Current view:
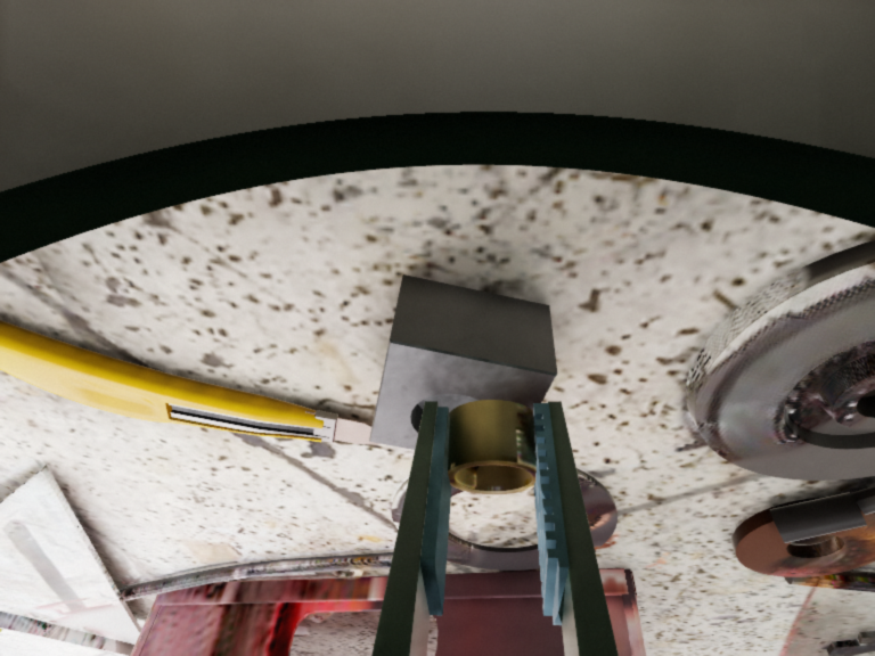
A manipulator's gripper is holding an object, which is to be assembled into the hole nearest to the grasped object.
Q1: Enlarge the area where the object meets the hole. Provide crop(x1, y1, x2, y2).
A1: crop(320, 250, 630, 560)
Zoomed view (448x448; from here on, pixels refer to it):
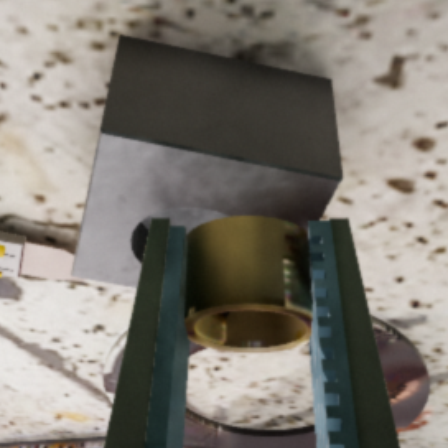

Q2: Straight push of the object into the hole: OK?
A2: No. Swing the object's back end 12° towards the camera, pivoting on its leading end. Move the object 11.6 mm left and 13.5 mm away from the camera. Then guide it straight in.

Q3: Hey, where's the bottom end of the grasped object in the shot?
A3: (248, 246)

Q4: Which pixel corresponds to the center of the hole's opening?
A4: (193, 247)

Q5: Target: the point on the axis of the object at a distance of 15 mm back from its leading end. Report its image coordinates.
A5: (250, 319)

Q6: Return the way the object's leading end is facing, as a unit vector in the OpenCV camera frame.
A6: [0.05, -0.81, 0.58]

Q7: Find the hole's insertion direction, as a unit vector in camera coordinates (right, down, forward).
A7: [0.08, -0.67, 0.73]

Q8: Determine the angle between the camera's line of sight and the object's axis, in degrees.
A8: 64°

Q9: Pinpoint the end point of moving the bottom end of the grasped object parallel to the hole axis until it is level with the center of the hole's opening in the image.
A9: (249, 209)
